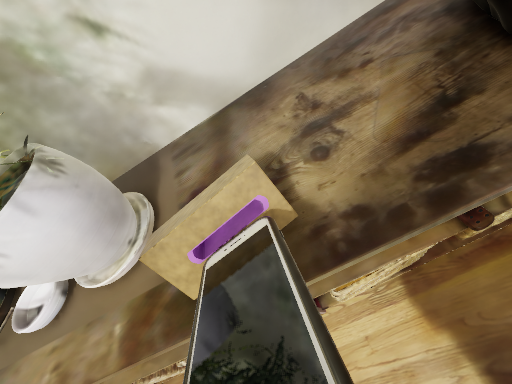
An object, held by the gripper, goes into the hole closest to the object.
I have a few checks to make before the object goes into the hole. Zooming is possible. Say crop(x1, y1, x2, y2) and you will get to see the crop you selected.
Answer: crop(110, 94, 400, 384)
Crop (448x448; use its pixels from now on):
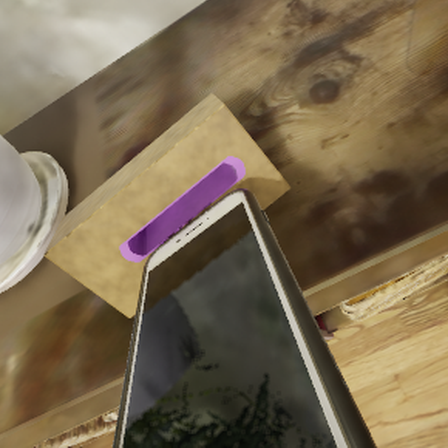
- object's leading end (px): [198, 223]
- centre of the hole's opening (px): [183, 210]
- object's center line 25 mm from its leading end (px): [200, 249]
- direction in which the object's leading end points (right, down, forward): [-0.12, -0.30, 0.94]
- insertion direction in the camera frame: [-0.20, -0.31, 0.93]
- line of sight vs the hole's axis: 28 deg
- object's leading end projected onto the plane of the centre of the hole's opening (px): [195, 212]
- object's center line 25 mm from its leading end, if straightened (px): [204, 249]

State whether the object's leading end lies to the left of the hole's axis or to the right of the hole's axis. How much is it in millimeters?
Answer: 6.8 mm right

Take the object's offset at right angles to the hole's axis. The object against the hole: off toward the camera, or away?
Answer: away

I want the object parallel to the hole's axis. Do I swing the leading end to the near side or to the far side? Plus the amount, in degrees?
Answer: 1 deg to the near side

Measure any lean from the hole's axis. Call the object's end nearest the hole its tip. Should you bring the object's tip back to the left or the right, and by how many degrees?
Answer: The left, 4°
